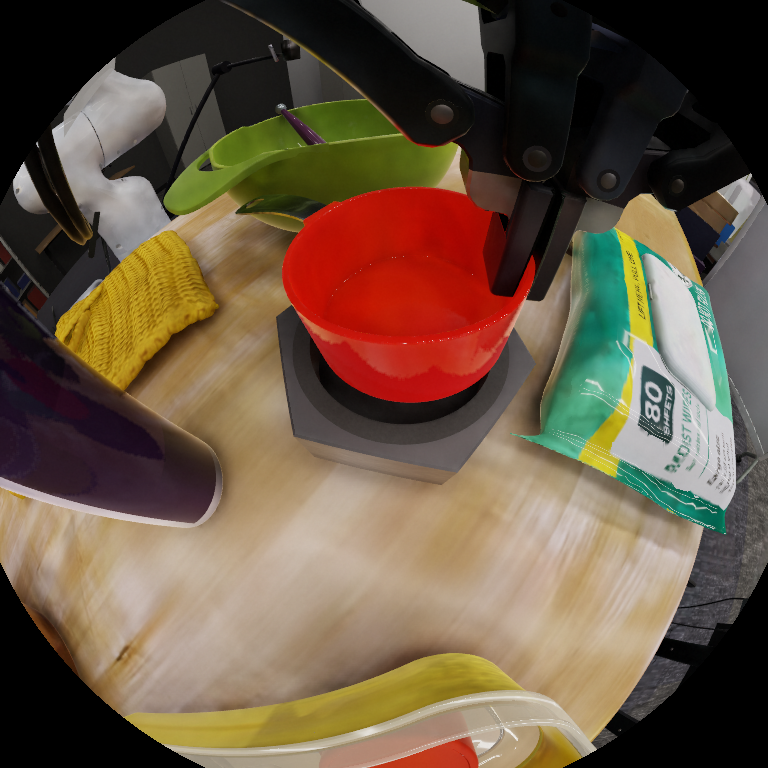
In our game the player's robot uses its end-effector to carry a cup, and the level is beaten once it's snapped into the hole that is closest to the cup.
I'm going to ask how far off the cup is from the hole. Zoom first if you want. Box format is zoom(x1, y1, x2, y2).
zoom(240, 180, 550, 490)
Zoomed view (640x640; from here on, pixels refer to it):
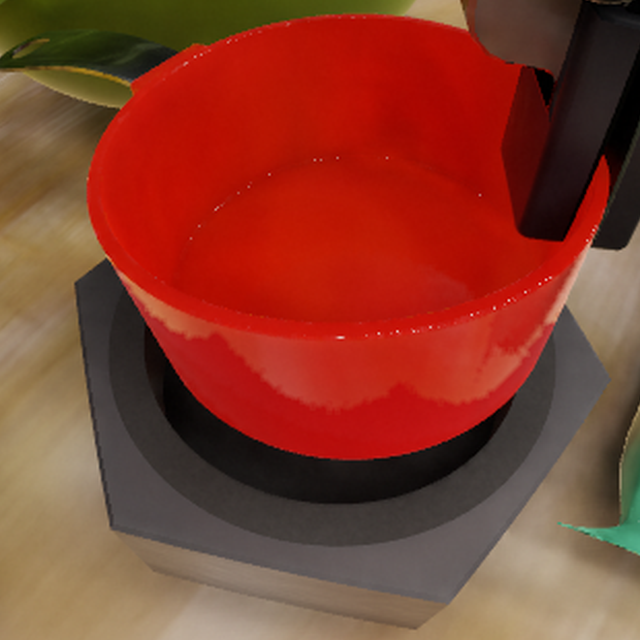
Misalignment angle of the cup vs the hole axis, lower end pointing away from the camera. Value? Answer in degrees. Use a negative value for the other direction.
1
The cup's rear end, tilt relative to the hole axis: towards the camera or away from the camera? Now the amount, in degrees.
Towards, 1 degree
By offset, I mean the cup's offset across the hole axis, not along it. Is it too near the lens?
Yes
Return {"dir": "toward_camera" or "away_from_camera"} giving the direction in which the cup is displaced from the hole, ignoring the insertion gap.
{"dir": "toward_camera"}
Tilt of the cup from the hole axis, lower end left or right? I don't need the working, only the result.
Right
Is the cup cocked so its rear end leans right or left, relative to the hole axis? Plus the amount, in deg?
Left, 5 degrees
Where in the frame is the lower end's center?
(353, 281)
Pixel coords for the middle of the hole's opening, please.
(334, 320)
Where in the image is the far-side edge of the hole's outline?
(345, 193)
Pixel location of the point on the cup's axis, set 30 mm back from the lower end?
(345, 150)
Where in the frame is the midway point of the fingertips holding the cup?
(561, 192)
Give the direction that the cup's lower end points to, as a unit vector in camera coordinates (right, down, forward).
[0.11, 0.45, 0.89]
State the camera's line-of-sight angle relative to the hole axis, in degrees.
37 degrees
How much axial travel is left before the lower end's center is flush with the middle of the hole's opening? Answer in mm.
14 mm
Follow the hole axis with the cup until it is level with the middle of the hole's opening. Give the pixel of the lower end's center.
(349, 328)
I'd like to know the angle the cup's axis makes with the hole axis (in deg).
6 degrees
